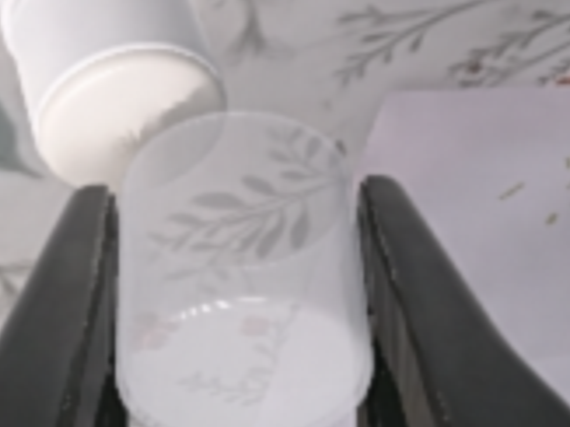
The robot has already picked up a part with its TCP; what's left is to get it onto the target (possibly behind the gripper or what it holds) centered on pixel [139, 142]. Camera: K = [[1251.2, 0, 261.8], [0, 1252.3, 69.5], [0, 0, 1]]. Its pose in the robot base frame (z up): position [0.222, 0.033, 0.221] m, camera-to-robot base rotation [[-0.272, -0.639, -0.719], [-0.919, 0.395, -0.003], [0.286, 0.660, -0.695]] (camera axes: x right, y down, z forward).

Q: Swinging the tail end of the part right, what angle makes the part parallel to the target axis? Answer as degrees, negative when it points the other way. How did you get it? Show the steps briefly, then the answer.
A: Leading end at [237, 194]
20 mm back along its center line: [243, 339]
If it were straight, that would be at [291, 338]
The difference has a component of 45.9 px left
At about 9.94 px/mm, that's 45.9 / 9.94 = 4.6 mm
Its tail end leans asin(4.6 / 20) = 13° that way, so its leading end points right
Final answer: 13

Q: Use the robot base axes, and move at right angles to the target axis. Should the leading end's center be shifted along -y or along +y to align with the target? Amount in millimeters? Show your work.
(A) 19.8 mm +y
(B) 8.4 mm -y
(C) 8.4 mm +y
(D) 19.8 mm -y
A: Move right ≈ -8.7 mm, along [-0.11, -0.99, 0.00]
Move farther from the camera ≈ -1.5 mm, along [-0.99, 0.11, 0.00]
y: -8.7 × -0.99 + -1.5 × 0.11 = 8.4 mm
Final answer: C

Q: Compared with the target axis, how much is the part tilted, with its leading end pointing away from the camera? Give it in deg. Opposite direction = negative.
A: 5

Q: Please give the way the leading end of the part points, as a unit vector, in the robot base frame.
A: [-0.11, -0.22, -0.97]

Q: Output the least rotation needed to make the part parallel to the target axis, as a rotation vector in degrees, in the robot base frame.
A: [13, -7, 0]

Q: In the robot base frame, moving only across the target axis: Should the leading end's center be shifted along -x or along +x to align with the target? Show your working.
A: Move right ≈ -8.7 mm, along [-0.11, -0.99, 0.00]
Move farther from the camera ≈ -1.5 mm, along [-0.99, 0.11, 0.00]
x: -8.7 × -0.11 + -1.5 × -0.99 = 2.4 mm
Final answer: +x
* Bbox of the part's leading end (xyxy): [121, 109, 352, 269]
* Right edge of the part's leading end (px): [351, 174]
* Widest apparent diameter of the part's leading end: 231 px
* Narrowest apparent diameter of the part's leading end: 160 px
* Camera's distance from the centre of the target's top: 14.7 cm
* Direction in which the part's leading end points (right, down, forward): [-0.04, -0.65, 0.76]
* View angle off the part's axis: 47 degrees
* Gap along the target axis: 11.1 mm
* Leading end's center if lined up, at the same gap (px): [161, 212]
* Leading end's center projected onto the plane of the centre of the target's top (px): [212, 126]
